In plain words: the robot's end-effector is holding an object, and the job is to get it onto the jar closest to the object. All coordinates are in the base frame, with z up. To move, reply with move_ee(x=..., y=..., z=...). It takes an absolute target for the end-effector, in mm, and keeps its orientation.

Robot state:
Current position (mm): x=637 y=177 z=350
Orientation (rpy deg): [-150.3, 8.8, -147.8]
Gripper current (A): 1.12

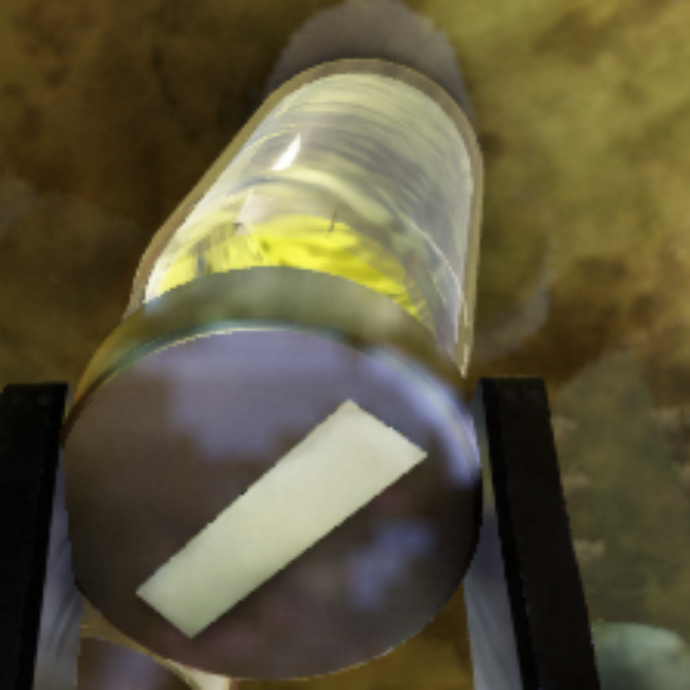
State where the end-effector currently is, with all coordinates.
x=637 y=177 z=350
